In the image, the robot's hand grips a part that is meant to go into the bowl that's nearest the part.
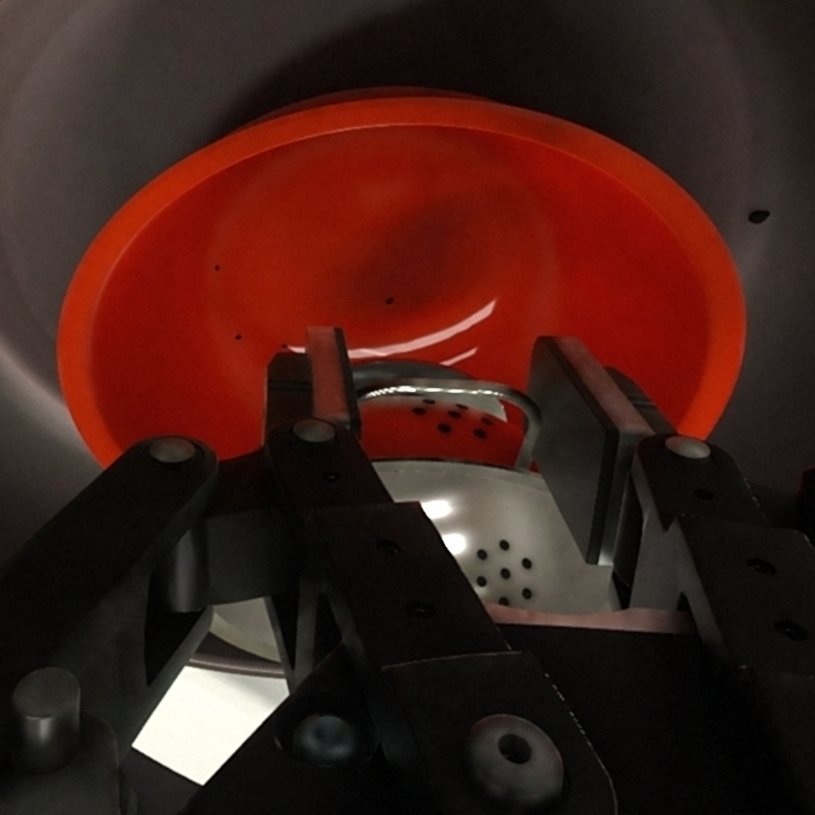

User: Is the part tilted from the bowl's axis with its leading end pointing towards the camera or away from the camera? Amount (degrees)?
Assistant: 6° towards
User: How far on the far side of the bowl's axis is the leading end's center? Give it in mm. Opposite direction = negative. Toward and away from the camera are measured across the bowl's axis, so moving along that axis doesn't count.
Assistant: 9.9
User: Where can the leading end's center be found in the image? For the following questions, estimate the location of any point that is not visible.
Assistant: [388, 429]
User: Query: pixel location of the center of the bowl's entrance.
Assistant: [388, 391]
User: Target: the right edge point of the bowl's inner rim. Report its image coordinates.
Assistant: [723, 364]
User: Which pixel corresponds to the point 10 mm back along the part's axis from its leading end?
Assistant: [391, 464]
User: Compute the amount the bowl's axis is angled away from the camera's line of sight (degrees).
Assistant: 48
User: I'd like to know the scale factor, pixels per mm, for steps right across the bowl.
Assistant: 4.2
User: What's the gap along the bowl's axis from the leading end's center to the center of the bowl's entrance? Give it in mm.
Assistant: 3.4 mm
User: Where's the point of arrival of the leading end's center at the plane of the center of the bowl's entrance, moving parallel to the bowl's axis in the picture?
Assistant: [387, 418]
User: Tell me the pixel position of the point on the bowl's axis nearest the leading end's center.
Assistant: [390, 401]
